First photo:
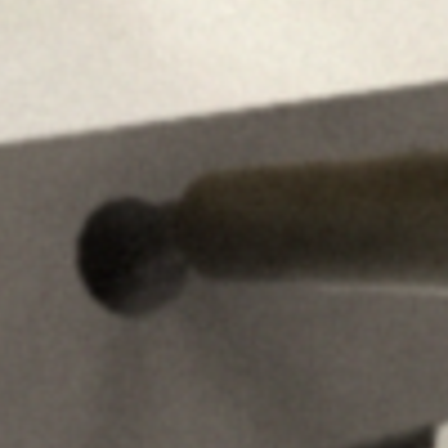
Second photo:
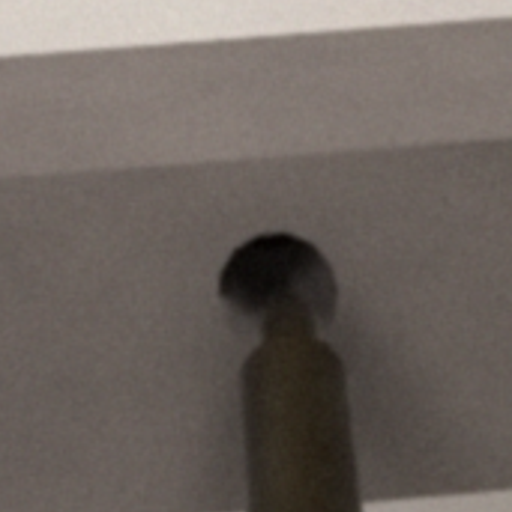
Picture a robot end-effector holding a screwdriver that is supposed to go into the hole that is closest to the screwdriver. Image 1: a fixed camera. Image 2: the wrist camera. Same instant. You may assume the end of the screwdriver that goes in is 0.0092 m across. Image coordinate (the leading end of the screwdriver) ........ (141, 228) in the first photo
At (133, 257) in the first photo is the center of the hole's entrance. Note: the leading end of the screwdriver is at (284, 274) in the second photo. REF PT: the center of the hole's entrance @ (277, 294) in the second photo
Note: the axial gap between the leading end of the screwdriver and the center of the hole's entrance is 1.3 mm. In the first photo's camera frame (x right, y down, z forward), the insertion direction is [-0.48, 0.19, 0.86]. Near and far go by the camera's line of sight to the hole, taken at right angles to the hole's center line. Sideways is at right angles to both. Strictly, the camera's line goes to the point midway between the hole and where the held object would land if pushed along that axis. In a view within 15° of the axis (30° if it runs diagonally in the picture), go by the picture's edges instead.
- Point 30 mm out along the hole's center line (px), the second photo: (297, 461)
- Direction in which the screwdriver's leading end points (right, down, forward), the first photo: [-0.50, 0.01, 0.87]
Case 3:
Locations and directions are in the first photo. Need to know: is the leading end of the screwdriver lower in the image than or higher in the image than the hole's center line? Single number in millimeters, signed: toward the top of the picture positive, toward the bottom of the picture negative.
2
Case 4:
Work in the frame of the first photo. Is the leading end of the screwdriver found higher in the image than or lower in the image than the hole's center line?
Higher
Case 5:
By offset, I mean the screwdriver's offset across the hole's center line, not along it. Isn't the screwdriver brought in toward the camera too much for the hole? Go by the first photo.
No
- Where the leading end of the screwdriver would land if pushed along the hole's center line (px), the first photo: (134, 231)
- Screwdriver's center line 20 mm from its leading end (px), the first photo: (258, 225)
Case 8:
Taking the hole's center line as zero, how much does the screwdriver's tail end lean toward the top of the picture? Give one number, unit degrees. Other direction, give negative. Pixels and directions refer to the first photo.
-9.8
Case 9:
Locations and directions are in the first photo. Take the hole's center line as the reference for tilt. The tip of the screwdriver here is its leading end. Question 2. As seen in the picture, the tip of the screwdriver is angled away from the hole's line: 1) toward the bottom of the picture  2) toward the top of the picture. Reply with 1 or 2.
2
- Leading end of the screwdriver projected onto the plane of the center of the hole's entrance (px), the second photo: (283, 268)
